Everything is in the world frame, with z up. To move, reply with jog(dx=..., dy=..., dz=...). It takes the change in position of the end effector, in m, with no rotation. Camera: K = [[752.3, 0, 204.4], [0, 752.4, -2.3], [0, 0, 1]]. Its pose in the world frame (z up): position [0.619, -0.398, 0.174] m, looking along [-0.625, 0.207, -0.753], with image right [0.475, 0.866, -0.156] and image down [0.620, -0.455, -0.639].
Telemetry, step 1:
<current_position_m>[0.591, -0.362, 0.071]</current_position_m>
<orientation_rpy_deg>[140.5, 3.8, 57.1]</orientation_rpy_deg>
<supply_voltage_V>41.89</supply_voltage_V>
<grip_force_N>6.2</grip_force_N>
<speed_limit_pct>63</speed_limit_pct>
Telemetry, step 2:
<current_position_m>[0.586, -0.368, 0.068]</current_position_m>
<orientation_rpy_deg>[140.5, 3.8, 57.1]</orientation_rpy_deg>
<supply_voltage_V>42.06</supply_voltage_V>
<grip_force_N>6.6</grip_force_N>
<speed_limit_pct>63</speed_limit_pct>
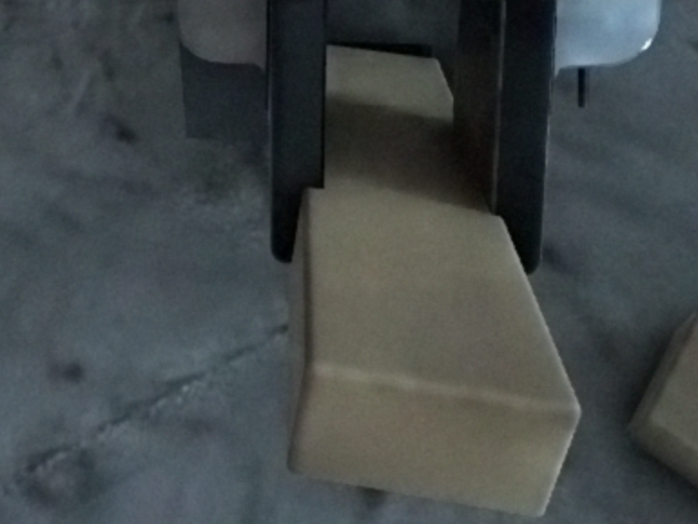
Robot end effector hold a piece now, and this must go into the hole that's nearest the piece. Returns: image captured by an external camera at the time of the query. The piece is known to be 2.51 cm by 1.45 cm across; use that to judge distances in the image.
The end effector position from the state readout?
[0.586, -0.368, 0.068]
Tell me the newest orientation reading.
[140.5, 3.8, 57.1]
